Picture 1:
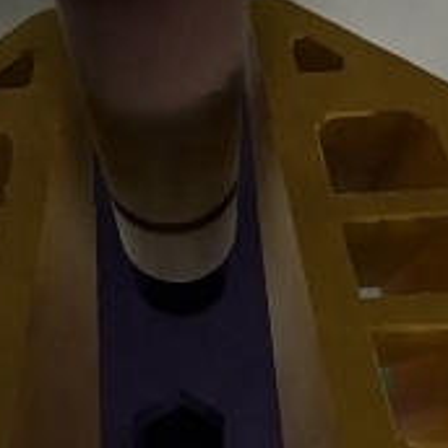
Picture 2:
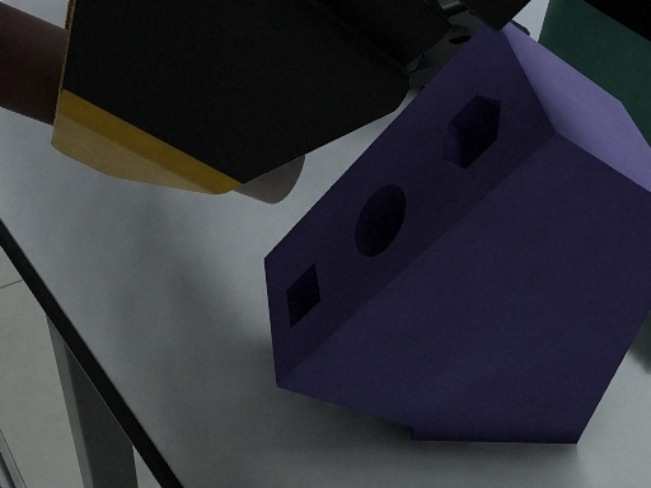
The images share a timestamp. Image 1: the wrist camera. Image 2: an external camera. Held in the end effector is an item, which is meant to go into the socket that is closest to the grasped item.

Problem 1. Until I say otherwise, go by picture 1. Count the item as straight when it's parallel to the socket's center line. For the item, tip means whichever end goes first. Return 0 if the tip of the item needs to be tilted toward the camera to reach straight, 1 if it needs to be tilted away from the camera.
1
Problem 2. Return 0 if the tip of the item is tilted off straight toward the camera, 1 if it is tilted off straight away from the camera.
0
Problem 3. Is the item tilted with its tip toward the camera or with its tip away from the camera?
It's tilted 3.9° with its tip toward the camera.
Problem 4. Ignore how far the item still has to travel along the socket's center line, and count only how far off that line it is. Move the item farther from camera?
Yes
